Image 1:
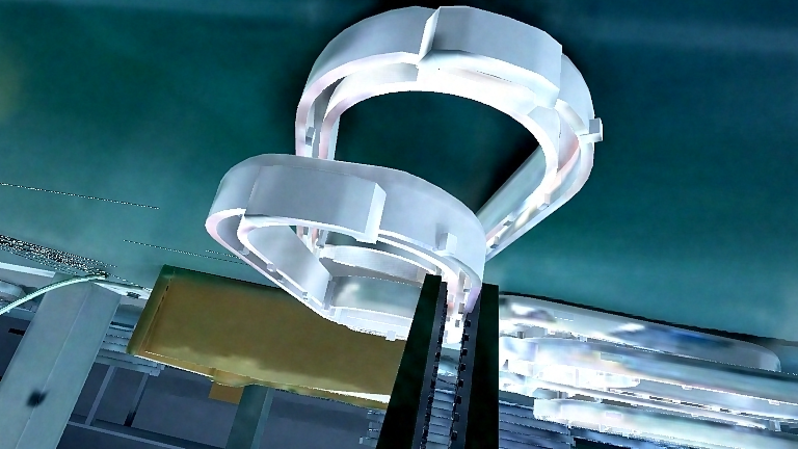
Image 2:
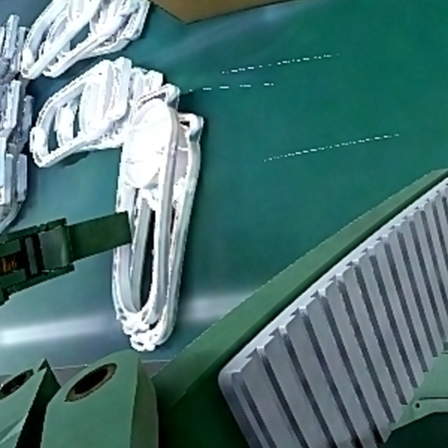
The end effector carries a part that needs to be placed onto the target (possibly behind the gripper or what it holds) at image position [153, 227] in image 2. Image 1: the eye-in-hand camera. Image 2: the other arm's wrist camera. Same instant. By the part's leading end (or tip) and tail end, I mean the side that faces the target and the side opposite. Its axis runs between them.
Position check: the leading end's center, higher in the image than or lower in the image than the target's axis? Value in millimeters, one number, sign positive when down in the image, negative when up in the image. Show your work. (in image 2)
Leading end at [150, 211], target at [153, 227]
Gap along the axis ≈ 5.4 mm
Pushed straight on, it lands at [155, 212]
Its miss has a component of 15.8 px up in the image
Scale that way ≈ 1.41 px/mm
Offset = 15.8 / 1.41 = 11.2 mm
Answer: -11.2

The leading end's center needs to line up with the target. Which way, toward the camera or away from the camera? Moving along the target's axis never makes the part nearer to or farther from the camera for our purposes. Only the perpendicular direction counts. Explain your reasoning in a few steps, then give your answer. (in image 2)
Image 2: leading end at [150, 211], target at [153, 227]
Image 1: leading end at [382, 268], target at [390, 243]
Let g be the gap along the axis, d the offset away from image 2's camera, and s the offset downward in image 2
s ≈ -11.2 mm
In image 2 it looks 3.8 mm out along the axis: 0.8 g + 0.59 d + 0.01 s = 3.8
In image 1 it looks -1.0 mm across the axis (right is positive): 1.0 d + 0.02 s = -1.0
Solving: g = 5.5 mm, d = -0.8 mm
Answer: Away

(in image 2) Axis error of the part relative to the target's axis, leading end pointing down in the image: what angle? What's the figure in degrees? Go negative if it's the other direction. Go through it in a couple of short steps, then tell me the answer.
Leading end at [150, 211]
10 mm back along its center line: [140, 209]
If it were straight, that would be at [140, 210]
The difference has a component of 0.9 px up in the image
At about 1.45 px/mm, that's 0.9 / 1.45 = 0.6 mm
Its tail end leans asin(0.6 / 10) = 3° that way, so its leading end points down in the image
Answer: 3
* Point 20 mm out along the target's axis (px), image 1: [378, 302]
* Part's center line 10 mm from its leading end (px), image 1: [376, 296]
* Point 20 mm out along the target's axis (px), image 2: [133, 226]
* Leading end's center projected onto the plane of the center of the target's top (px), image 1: [385, 254]
